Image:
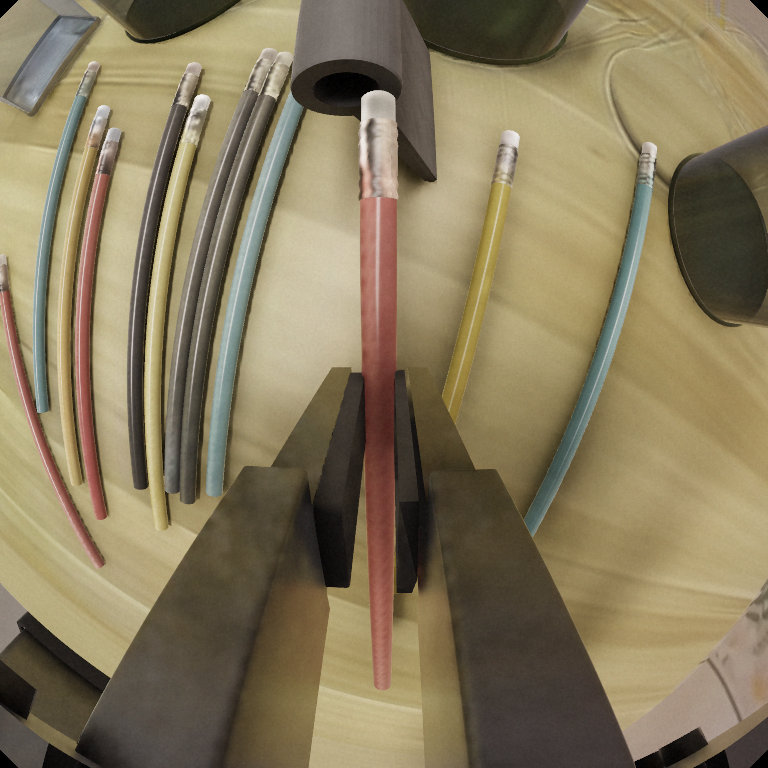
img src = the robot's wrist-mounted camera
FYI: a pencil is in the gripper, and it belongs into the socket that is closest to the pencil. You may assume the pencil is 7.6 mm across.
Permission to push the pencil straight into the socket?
Not yet. Tilt the pencil's rear end 6° towards the camera, pivoting on its leading end. Move the pencil 0.63 cm left. Then slide it straight in.
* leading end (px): (378, 95)
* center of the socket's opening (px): (346, 90)
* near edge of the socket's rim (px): (345, 72)
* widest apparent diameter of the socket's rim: 67 px
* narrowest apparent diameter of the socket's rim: 34 px
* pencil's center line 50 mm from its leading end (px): (378, 339)
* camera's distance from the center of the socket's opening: 8.0 cm
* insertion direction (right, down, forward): [-0.01, -0.98, -0.20]
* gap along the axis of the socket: 0.12 cm
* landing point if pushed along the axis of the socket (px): (378, 91)
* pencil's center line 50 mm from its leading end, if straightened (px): (380, 343)
